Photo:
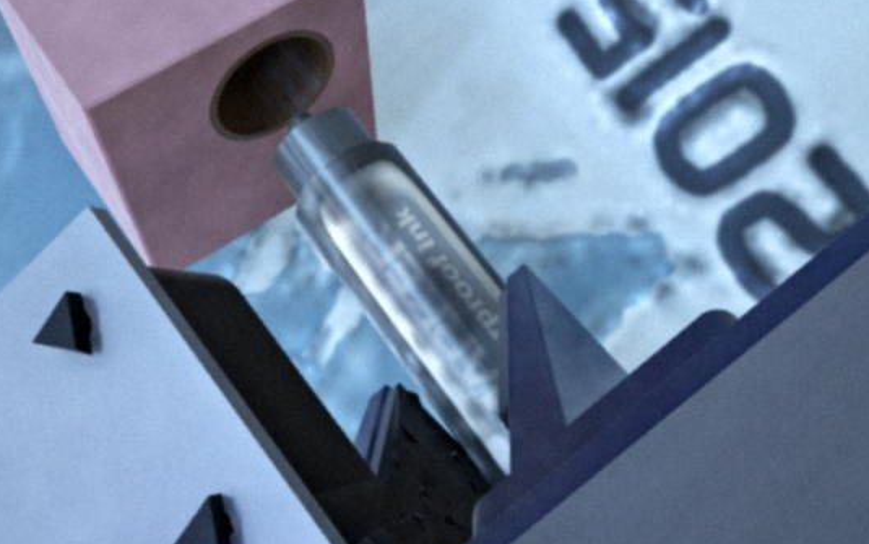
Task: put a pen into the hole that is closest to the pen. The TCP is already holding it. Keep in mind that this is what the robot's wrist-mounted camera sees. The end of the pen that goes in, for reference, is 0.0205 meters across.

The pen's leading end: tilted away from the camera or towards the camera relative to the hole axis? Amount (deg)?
5° towards

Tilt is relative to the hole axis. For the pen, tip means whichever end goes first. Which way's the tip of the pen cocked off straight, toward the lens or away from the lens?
Toward
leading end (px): [294, 115]
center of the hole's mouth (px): [273, 87]
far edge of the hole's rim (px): [295, 114]
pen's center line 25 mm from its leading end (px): [379, 226]
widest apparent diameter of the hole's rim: 128 px
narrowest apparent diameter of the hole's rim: 73 px
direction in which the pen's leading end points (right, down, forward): [-0.58, -0.75, 0.31]
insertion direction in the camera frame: [-0.57, -0.72, 0.39]
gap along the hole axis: 0.0070 m
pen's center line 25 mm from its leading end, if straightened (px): [377, 220]
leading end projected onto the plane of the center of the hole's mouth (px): [272, 88]
